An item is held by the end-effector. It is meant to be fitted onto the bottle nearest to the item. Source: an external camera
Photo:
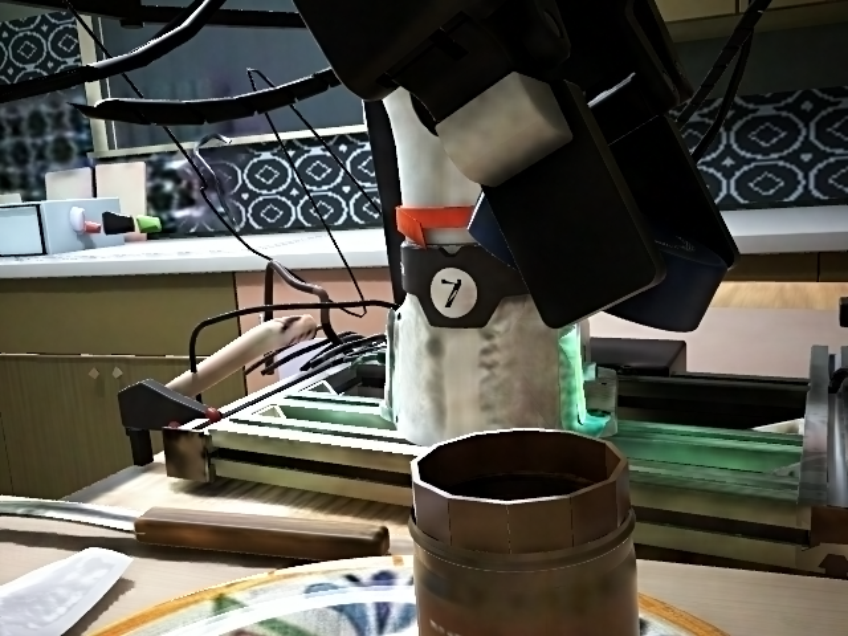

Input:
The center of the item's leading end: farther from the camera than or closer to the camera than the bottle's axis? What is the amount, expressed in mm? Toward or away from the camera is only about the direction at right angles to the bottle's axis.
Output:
7.8 mm farther
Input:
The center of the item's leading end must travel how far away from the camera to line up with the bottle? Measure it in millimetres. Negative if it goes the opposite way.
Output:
-7.8
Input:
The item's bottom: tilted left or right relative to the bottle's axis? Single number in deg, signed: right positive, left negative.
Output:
-26
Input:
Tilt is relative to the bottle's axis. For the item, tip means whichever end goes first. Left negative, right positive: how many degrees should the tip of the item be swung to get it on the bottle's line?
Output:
26°
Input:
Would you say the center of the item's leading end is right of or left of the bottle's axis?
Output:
Right
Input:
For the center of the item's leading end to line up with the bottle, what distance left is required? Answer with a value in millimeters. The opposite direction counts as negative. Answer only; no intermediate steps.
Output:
+14.7
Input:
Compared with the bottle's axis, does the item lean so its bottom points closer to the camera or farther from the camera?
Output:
Farther
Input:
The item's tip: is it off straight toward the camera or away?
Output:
Away, by 7°.
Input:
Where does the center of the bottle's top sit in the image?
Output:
(516, 459)
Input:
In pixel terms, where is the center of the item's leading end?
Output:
(580, 272)
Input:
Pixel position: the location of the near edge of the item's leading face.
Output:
(581, 303)
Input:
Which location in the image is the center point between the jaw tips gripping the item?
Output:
(661, 305)
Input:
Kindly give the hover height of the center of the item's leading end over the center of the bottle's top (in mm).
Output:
37.3
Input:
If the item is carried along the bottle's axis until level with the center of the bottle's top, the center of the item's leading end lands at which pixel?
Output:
(586, 445)
